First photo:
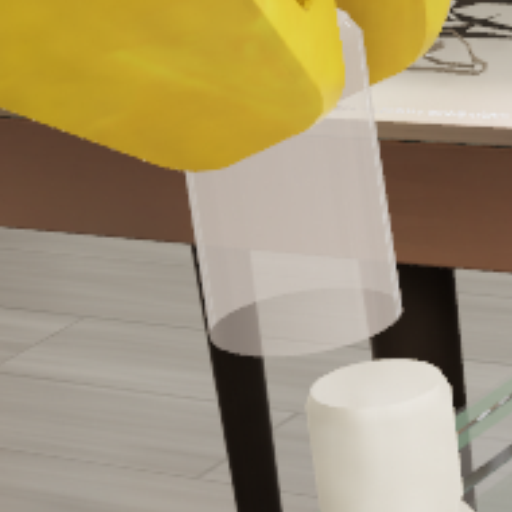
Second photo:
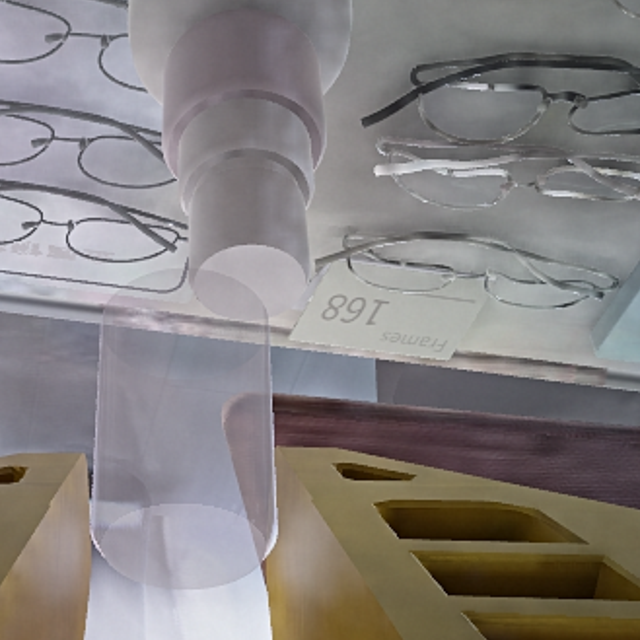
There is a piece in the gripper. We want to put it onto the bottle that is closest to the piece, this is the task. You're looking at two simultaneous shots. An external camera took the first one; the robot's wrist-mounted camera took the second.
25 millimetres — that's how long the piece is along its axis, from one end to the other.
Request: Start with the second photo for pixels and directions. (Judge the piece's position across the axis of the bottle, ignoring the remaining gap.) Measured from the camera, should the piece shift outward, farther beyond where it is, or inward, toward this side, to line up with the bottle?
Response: Outward
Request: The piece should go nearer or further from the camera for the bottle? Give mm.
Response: Further, 2.9 mm.
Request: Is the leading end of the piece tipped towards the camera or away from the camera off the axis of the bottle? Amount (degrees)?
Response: away, 1°
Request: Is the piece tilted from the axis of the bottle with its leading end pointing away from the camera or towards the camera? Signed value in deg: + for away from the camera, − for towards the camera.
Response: 1
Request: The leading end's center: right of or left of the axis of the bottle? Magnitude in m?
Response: left, 0.0066 m
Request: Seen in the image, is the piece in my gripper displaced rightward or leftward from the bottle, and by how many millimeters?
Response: Leftward, 6.6 mm
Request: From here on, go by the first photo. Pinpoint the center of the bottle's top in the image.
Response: (376, 383)
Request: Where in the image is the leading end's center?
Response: (305, 321)
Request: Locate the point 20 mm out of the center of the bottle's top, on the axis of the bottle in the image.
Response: (348, 162)
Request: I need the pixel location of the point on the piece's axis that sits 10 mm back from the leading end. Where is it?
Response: (288, 207)
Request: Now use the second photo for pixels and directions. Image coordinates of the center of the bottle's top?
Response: (249, 284)
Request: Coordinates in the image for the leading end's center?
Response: (184, 326)
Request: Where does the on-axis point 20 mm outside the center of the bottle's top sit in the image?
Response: (256, 441)
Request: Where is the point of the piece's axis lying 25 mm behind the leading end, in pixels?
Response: (183, 547)
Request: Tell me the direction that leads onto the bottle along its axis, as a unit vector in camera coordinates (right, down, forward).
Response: [0.05, -0.77, 0.64]
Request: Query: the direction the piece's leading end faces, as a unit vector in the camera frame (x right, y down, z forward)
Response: [0.05, -0.76, 0.65]
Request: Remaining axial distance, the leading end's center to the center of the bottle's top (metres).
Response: 0.0082 m
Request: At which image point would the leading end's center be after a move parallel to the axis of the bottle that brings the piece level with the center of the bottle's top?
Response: (184, 266)
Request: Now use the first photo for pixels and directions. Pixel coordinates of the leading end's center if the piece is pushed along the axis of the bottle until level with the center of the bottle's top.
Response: (317, 411)
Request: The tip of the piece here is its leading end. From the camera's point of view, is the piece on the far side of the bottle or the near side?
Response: The near side
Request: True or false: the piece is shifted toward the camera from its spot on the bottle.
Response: True
